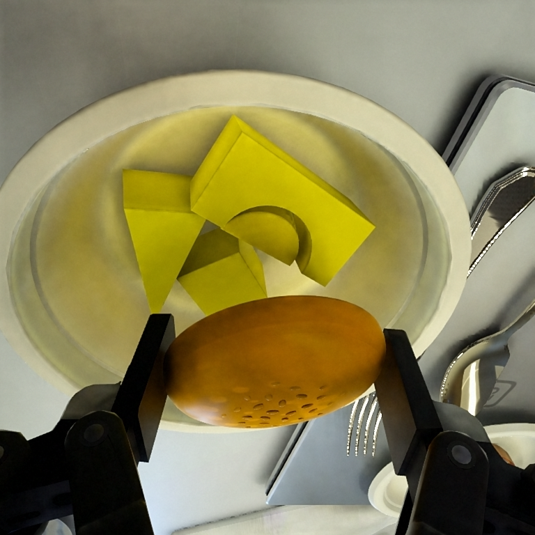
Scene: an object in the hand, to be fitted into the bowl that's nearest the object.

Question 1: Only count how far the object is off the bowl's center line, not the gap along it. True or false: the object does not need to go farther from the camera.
True
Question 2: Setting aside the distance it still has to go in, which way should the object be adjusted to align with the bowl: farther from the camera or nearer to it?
Nearer
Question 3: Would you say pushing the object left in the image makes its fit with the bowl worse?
No
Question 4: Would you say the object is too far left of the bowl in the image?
No
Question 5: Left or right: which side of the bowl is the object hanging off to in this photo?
right
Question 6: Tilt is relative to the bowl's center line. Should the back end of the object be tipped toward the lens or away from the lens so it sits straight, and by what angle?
Toward the lens, 11°
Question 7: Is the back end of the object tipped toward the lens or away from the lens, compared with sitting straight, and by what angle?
Away from the lens, 11°
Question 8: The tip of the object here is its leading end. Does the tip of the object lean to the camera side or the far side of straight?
It leans to the camera side, by 11°.
